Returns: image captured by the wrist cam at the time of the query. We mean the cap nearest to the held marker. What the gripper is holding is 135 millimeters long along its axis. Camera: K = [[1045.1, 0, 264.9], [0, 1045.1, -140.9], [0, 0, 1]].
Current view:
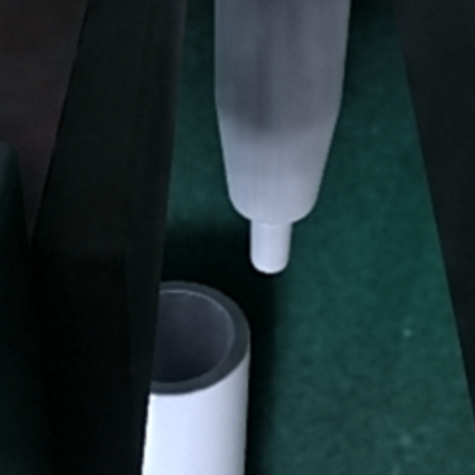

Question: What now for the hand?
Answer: Tilt the held marker's back end 4° away from the camera, pivoting on its leading end. Move the held marker 9 mm left and 6 mm away from the camera. Then guide it straight in.
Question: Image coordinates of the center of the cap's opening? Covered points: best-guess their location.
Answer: [172, 334]
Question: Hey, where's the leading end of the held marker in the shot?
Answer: [269, 268]
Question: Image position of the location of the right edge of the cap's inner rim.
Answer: [232, 334]
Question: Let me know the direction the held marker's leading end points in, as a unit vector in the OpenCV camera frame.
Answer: [-0.04, 0.92, 0.39]
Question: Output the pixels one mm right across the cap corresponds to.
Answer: 10.6
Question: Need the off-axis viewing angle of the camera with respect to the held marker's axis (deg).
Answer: 46°
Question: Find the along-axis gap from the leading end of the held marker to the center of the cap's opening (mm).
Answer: 13 mm
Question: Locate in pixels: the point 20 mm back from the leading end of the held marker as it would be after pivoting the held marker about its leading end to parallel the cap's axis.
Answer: [277, 62]
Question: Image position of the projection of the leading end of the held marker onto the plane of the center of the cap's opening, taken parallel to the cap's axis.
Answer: [264, 384]
